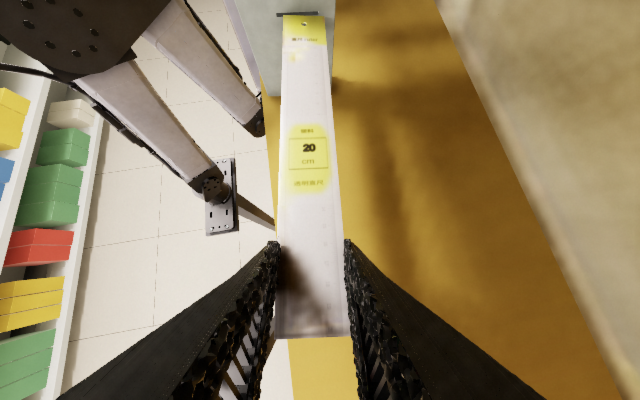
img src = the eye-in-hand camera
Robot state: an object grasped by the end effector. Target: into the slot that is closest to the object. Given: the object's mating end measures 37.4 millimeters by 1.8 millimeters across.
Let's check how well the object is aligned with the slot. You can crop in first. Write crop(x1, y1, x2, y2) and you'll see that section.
crop(230, 0, 410, 180)
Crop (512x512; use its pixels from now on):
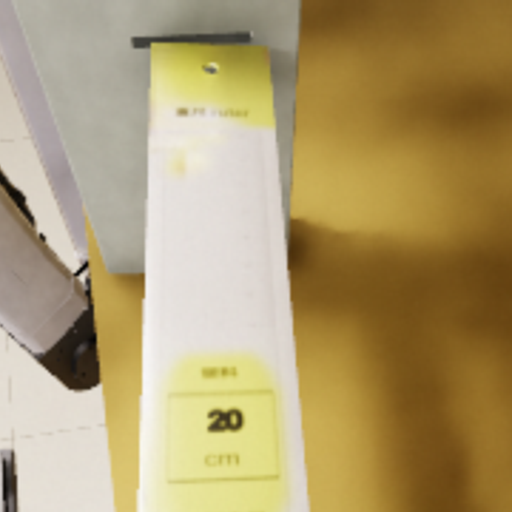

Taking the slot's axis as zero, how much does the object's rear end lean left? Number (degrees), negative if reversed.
0

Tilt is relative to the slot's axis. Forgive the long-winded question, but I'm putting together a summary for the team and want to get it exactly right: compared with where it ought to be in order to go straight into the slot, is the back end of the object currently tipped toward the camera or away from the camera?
Toward

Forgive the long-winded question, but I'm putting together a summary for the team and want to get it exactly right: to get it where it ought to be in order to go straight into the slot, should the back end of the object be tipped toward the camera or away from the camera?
Away

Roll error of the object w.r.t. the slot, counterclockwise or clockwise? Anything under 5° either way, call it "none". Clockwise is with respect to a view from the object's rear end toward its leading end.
none

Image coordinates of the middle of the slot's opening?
(191, 39)

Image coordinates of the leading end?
(210, 46)

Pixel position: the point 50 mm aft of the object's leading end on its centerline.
(213, 152)

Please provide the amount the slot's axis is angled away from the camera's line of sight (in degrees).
29°

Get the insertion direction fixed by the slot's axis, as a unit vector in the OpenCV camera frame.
[-0.04, -0.96, 0.27]

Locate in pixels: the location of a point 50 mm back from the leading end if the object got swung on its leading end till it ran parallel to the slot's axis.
(213, 164)

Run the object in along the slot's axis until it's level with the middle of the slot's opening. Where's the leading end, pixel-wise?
(210, 40)
